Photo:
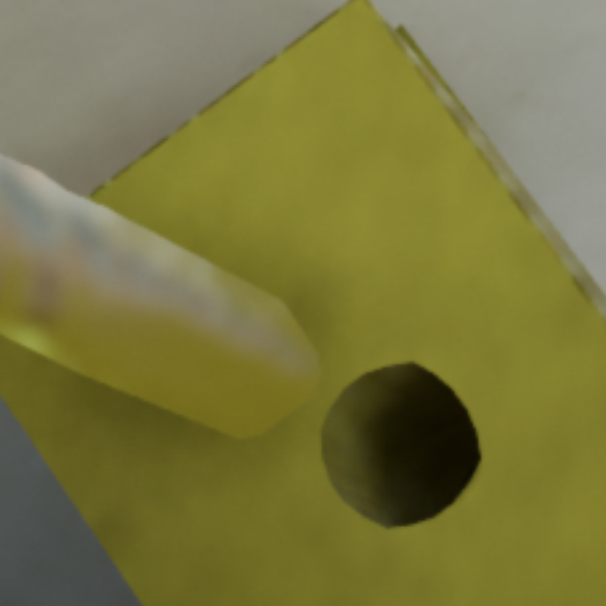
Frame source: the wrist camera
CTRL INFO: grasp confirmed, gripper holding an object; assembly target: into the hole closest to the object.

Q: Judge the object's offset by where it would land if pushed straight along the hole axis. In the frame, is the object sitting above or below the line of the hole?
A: Above
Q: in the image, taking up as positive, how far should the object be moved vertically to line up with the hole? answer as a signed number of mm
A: -1.0 mm
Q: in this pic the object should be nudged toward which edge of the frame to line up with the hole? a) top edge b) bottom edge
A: b
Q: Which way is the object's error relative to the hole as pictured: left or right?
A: Left
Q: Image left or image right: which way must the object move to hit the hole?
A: Image right
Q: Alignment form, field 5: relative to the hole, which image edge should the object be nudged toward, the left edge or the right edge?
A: Right edge
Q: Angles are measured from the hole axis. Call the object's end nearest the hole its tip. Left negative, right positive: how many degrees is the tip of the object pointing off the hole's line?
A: 5°
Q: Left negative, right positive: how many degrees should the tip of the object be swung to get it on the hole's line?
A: -5°
